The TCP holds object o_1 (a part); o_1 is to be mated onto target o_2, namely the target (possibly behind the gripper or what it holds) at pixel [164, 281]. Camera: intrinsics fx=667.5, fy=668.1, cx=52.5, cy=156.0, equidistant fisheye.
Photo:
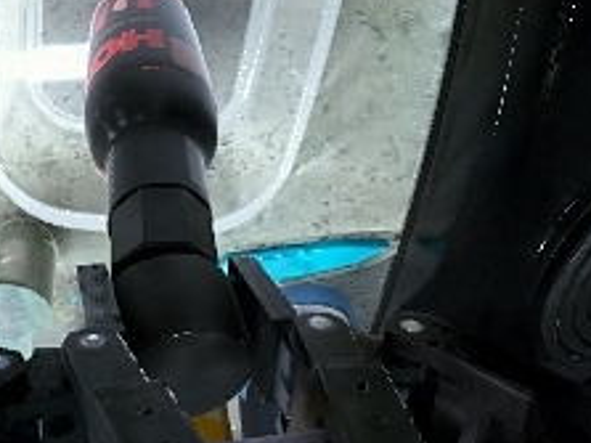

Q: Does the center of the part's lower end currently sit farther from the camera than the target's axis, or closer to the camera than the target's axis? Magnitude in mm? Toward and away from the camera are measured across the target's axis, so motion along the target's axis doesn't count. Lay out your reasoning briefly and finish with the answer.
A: Leading end at (166, 304), target at (164, 281)
Gap along the axis ≈ 3.3 mm
Pushed straight on, it lands at (165, 294)
Its miss has a component of 13.3 px farther from the camera
Scale that way ≈ 2.74 px/mm
Offset = 13.3 / 2.74 = 4.9 mm
Answer: farther, 4.9 mm

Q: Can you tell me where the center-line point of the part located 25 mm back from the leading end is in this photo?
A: (184, 378)

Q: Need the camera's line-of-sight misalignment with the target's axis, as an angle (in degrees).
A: 45°

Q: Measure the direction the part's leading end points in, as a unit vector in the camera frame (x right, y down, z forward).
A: [-0.04, -0.52, 0.86]

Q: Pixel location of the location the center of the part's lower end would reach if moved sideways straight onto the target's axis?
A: (165, 290)

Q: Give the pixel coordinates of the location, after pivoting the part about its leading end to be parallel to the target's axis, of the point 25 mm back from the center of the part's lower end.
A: (170, 382)
